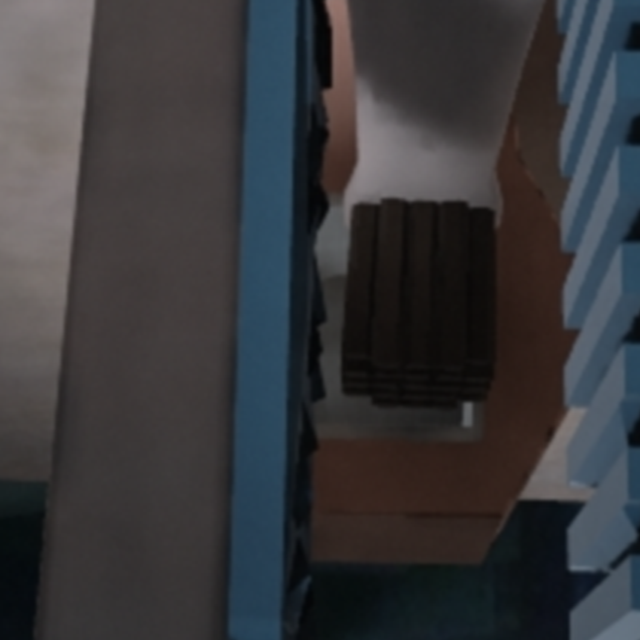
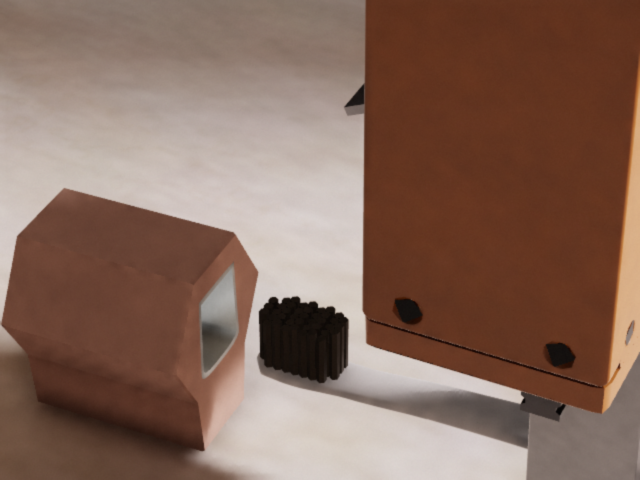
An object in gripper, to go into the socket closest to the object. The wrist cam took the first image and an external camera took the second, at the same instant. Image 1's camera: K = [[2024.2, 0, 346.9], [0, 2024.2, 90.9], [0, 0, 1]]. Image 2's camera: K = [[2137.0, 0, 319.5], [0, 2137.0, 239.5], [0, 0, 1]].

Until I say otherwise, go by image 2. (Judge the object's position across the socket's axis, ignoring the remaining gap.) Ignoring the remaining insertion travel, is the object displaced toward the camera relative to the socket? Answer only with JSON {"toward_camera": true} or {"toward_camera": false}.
{"toward_camera": true}
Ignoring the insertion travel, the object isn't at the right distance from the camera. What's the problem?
It's too close to the camera.
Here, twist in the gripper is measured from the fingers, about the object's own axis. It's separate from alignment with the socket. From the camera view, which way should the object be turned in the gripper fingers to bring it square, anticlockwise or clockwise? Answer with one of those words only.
anticlockwise
